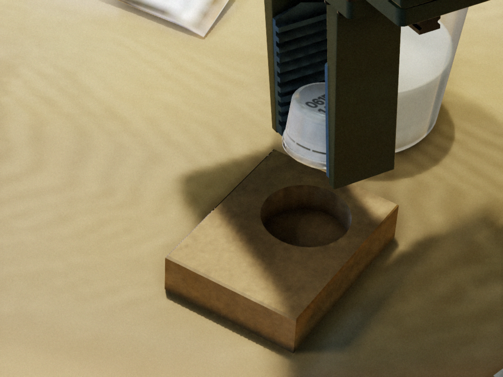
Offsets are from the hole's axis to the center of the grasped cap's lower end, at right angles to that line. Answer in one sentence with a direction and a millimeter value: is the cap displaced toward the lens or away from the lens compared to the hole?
It is displaced 3 mm away from the lens.
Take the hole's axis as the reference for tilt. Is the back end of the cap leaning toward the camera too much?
No
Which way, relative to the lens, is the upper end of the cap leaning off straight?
Away from the lens
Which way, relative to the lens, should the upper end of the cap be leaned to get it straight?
Toward the lens
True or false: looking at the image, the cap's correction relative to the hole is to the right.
False
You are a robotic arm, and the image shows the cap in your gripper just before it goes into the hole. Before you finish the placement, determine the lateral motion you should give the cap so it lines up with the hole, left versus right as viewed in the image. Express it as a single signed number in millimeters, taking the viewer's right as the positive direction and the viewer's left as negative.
-5 mm
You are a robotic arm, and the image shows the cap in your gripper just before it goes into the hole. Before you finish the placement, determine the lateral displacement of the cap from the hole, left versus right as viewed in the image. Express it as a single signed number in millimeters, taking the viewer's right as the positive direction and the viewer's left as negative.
+5 mm
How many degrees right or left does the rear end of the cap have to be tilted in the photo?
3° left.
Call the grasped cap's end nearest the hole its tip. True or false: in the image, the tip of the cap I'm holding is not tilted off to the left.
False
